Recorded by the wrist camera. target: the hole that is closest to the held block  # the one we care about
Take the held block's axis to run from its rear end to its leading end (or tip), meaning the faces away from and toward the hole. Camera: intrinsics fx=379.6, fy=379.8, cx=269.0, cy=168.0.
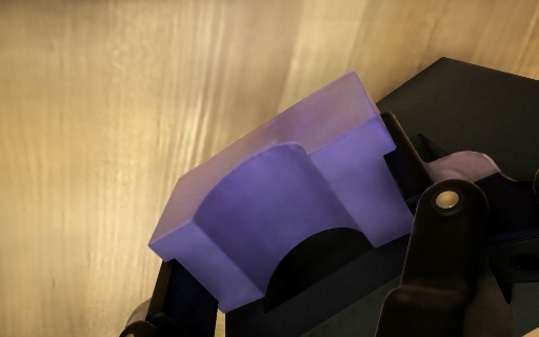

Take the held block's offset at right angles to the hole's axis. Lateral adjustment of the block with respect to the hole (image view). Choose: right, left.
Right
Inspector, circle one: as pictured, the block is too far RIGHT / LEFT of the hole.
Left
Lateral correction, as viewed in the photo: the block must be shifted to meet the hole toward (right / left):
Right
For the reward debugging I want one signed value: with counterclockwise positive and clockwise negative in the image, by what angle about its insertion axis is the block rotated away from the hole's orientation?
-11°
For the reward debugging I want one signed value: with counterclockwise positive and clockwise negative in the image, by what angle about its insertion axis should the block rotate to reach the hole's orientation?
11°
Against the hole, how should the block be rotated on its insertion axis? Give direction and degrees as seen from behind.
Anticlockwise 11°
